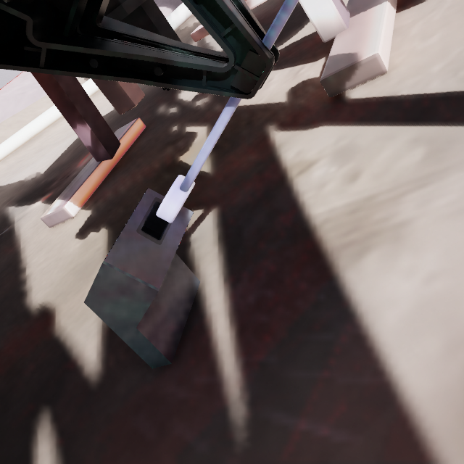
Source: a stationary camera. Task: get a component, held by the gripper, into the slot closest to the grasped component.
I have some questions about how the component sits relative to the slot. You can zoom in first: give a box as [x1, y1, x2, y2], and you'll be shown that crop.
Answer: [110, 60, 340, 290]
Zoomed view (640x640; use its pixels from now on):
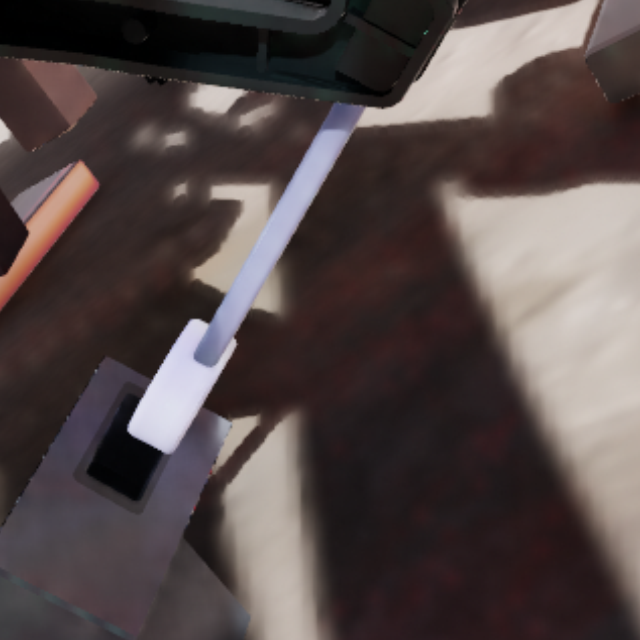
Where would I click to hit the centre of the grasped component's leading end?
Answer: (154, 435)
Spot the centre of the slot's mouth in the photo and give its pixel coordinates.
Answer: (133, 445)
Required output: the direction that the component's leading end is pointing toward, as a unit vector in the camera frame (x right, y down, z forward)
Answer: [-0.48, 0.70, 0.53]
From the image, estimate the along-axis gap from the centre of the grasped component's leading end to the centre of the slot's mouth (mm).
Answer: 3.4 mm
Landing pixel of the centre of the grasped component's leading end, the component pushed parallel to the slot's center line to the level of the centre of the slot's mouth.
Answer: (145, 451)
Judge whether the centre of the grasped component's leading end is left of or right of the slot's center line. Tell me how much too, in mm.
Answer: right, 1.9 mm
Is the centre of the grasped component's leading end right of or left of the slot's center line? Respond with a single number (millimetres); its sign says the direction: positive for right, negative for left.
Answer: 1.9
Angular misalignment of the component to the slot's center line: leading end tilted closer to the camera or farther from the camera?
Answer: closer
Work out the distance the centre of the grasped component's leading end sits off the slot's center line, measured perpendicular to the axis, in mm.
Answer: 1.9 mm
